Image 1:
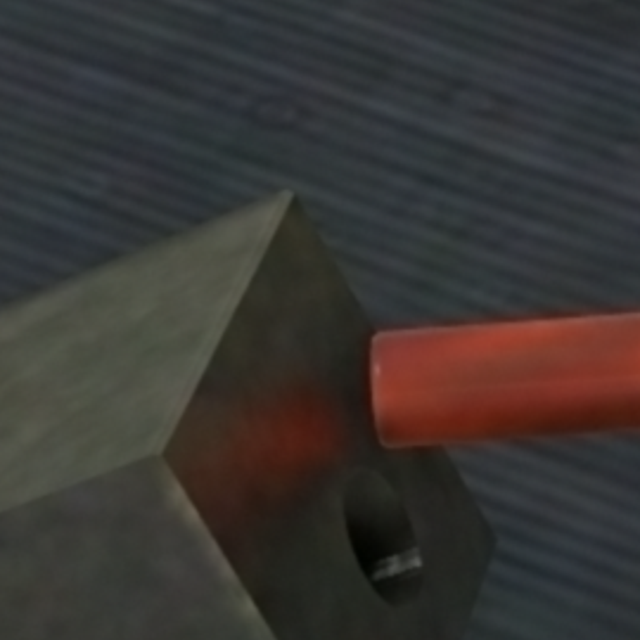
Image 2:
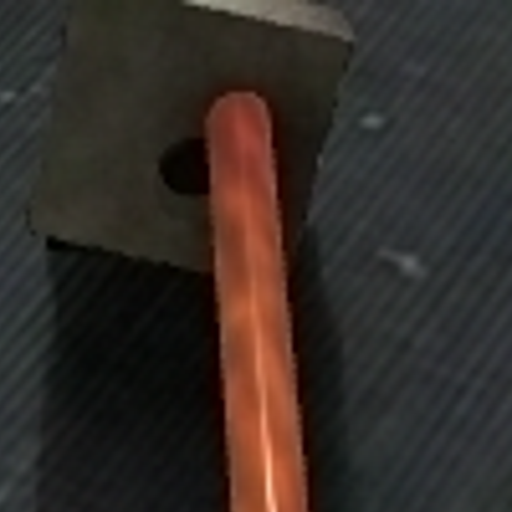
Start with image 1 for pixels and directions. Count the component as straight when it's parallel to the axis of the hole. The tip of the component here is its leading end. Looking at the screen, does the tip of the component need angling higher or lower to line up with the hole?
Lower
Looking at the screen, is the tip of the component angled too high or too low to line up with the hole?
Too high
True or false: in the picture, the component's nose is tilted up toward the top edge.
True
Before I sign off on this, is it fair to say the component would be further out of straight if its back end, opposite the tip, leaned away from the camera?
Yes
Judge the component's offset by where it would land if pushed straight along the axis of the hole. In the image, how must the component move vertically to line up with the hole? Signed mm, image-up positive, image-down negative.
-10.4 mm
